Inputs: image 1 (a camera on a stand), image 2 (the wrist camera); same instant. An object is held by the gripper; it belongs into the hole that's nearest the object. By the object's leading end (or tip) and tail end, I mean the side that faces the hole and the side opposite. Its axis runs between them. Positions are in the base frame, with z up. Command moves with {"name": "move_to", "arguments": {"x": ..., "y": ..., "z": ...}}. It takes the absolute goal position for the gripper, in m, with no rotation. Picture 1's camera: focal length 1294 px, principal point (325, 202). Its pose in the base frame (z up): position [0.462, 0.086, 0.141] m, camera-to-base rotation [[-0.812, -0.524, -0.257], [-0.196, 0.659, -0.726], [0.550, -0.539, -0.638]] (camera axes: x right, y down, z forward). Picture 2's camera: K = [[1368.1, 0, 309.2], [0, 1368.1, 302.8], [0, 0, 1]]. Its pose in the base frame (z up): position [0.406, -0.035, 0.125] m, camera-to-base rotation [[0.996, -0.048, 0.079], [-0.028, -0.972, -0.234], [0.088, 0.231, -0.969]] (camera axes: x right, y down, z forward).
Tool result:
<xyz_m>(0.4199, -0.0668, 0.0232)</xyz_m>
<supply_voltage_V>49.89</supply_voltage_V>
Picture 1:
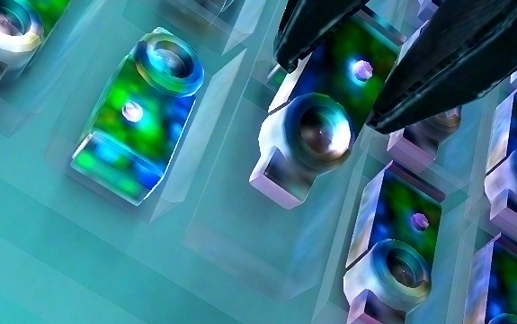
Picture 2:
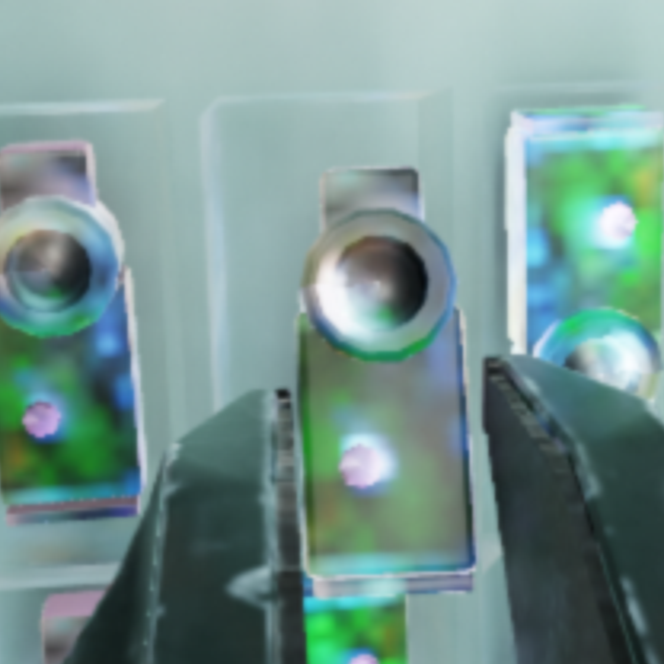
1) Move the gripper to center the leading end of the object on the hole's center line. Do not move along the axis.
{"name": "move_to", "arguments": {"x": 0.4175, "y": -0.0648, "z": 0.0232}}

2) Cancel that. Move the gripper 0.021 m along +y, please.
{"name": "move_to", "arguments": {"x": 0.4199, "y": -0.0458, "z": 0.0232}}
